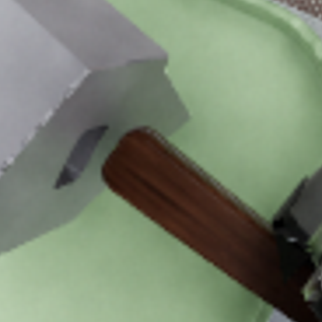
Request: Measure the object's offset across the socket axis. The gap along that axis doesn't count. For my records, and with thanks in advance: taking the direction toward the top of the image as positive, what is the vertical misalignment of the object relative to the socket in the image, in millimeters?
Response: +7.4 mm
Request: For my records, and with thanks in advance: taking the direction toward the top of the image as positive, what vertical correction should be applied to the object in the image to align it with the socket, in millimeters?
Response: -7.4 mm
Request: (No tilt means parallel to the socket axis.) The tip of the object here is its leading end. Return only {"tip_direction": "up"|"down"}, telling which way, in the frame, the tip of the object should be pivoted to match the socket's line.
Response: {"tip_direction": "up"}
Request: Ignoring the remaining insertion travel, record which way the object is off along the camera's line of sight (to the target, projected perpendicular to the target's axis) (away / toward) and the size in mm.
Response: Away, 4.2 mm
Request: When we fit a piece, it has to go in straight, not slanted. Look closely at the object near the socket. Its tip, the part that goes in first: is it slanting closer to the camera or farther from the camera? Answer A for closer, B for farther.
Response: A
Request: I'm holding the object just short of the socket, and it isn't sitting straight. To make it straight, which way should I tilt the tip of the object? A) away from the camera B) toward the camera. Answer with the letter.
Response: A
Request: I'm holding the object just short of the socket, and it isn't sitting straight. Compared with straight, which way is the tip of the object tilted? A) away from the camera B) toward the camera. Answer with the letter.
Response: B
